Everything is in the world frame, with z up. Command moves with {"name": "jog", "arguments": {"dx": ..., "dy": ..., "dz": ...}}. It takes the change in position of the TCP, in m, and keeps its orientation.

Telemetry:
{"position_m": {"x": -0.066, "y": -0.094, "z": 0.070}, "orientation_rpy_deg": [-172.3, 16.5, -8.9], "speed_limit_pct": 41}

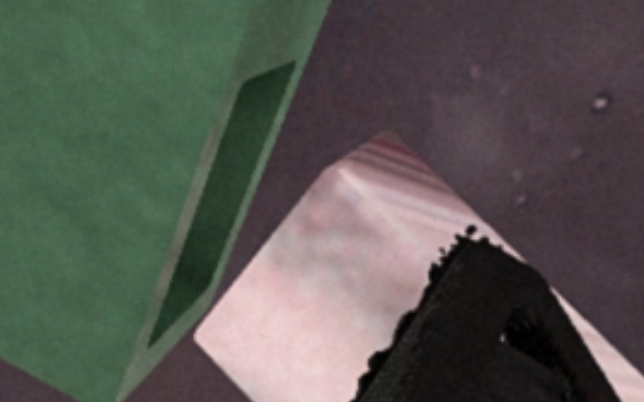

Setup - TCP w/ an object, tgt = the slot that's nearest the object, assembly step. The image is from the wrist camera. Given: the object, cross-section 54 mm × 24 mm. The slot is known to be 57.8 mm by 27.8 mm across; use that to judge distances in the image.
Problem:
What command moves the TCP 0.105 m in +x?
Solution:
{"name": "jog", "arguments": {"dx": 0.105, "dy": 0.000, "dz": 0.000}}
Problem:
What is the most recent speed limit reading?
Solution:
41%
